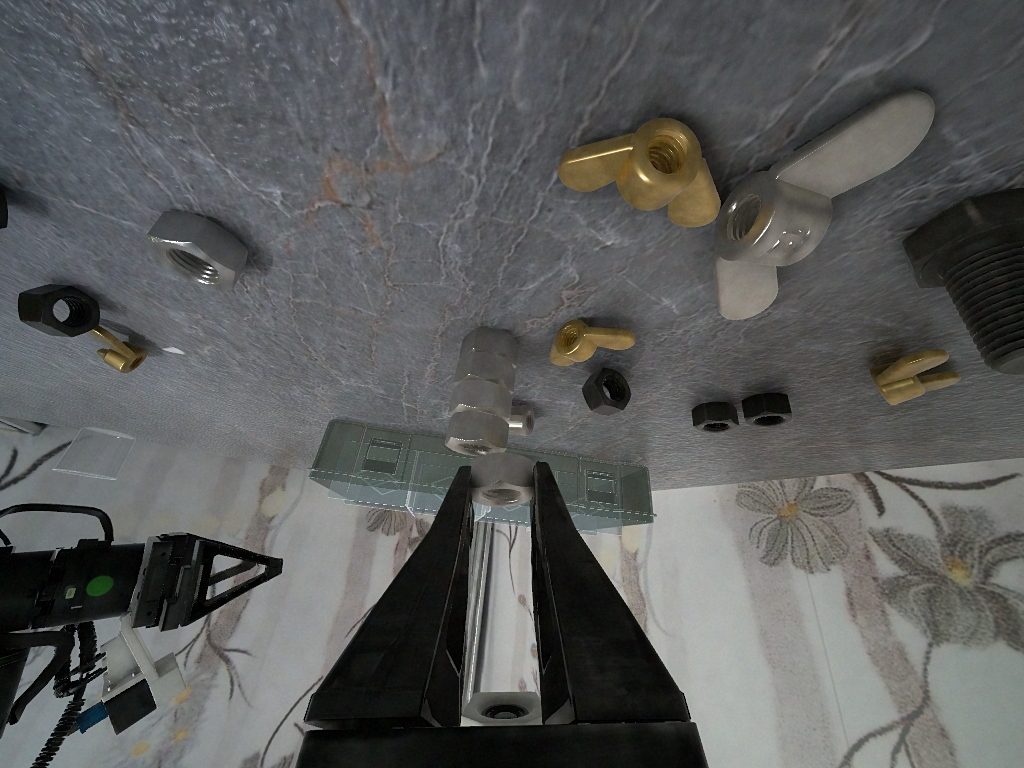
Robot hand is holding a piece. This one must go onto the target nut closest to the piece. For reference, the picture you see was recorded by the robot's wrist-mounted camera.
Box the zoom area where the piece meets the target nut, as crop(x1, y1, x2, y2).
crop(410, 360, 620, 570)
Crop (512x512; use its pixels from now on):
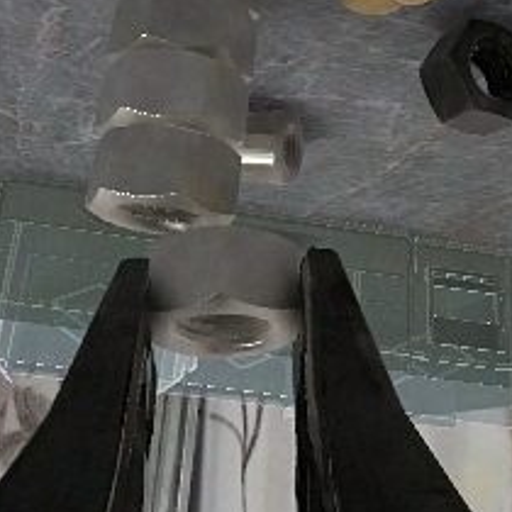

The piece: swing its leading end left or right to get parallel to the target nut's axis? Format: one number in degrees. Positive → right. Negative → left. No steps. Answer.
6

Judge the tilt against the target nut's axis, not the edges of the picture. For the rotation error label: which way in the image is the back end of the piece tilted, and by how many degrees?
Right, 6°

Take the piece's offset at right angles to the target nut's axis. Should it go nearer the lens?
No

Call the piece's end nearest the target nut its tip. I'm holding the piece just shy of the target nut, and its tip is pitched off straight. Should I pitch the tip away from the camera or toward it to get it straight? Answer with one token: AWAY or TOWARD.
TOWARD

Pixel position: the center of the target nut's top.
x=158, y=219

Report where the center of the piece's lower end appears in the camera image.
x=222, y=255

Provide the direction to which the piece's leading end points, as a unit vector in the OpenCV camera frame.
[-0.02, -0.80, 0.60]

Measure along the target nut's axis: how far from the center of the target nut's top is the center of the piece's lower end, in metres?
0.0061 m

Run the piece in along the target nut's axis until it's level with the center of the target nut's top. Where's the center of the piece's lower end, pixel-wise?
x=227, y=219

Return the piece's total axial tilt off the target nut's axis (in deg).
13°
